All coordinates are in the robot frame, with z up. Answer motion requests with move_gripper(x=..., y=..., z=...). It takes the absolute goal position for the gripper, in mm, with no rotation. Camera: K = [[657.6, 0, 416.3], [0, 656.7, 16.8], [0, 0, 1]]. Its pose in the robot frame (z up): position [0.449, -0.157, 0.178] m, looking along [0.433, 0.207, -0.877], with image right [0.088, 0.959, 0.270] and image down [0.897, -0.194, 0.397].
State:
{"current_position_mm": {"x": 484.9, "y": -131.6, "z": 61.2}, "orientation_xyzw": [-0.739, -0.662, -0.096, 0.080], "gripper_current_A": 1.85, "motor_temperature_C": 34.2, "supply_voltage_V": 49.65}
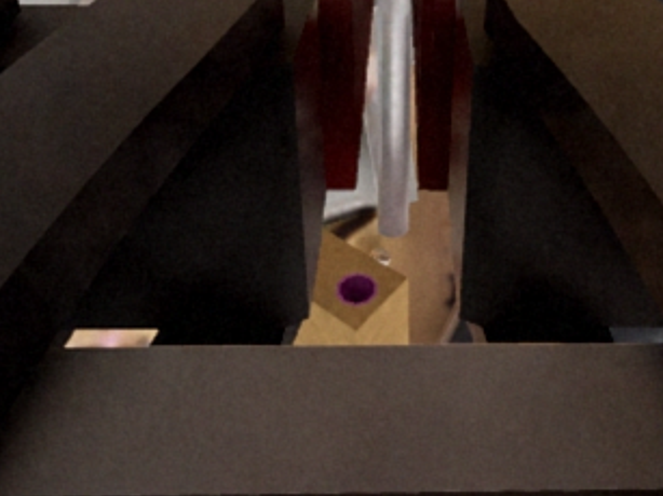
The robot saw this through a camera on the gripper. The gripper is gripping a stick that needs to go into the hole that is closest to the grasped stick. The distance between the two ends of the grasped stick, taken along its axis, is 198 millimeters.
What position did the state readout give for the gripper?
{"x": 484.9, "y": -131.6, "z": 61.2}
